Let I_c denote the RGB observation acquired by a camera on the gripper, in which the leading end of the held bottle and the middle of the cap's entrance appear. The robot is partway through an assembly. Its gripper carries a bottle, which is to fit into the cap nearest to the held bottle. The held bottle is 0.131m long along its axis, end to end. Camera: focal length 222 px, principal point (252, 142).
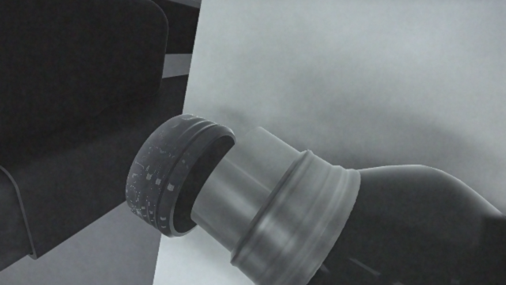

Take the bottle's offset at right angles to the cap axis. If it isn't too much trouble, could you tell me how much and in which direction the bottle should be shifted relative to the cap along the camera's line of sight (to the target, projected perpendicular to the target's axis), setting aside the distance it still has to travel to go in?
5.5 mm away from the camera

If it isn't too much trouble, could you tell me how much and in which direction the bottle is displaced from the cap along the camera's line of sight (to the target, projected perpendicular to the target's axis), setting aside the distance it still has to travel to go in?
5.5 mm toward the camera

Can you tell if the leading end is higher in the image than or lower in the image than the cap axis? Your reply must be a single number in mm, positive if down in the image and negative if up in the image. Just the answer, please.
-5.7

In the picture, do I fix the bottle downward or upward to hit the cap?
Fix it downward in the picture.

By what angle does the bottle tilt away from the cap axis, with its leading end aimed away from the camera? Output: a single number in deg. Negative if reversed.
-4

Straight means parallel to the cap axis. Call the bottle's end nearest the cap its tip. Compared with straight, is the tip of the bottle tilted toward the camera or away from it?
The tip is tilted 4° toward the camera.

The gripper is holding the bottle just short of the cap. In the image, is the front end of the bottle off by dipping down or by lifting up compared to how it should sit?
up

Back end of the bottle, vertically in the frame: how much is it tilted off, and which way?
10°, down
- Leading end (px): (230, 173)
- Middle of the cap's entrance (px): (209, 183)
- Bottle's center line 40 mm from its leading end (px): (348, 261)
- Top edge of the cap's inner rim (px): (232, 137)
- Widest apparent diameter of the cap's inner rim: 110 px
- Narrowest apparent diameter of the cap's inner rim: 37 px
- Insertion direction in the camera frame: [-0.89, -0.38, 0.25]
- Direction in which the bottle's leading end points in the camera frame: [-0.80, -0.55, 0.22]
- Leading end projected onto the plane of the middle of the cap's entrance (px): (212, 164)
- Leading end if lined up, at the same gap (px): (226, 192)
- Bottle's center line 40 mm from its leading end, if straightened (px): (364, 238)
